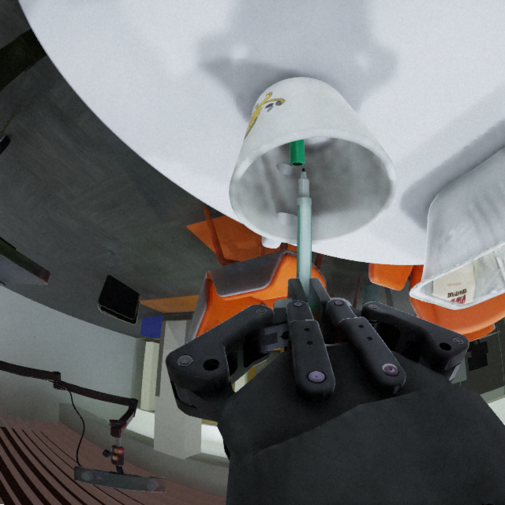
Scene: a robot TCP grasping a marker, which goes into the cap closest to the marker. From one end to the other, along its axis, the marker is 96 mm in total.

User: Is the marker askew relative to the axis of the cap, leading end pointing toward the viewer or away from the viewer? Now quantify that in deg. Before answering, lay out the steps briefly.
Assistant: If it were straight, the marker would be seen about 75° from end-on
It's seen about 75° from end-on
Its tail end leans 75 - 75 = 0°
Answer: 0 deg

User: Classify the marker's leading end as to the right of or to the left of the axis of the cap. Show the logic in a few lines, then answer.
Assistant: Leading end at [303, 167], cap at [297, 164]
Gap along the axis ≈ 2.3 mm
Pushed straight in, it lands at [303, 164]
Its miss has a component of 5.9 px to the right
Scale that way ≈ 1.46 px/mm
Offset = 5.9 / 1.46 = 4.0 mm
Answer: Right

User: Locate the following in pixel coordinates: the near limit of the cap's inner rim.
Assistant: [297, 162]

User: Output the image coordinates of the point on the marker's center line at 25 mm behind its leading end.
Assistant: [304, 203]

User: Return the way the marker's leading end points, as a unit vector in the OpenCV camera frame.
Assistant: [0.00, -1.00, -0.06]

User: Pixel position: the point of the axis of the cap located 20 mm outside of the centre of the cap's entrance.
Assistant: [298, 192]
